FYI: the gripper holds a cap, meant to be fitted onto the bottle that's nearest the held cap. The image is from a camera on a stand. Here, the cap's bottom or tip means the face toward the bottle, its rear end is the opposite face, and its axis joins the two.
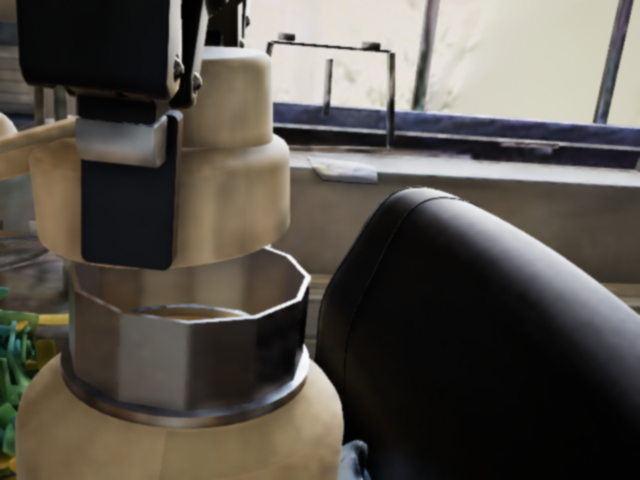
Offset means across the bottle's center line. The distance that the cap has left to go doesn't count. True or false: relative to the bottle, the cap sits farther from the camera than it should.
True
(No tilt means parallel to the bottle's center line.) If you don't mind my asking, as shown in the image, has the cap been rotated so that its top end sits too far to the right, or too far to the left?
Its top end sits 5.2° too far to the left.
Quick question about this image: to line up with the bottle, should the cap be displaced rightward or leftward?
It should be displaced rightward.
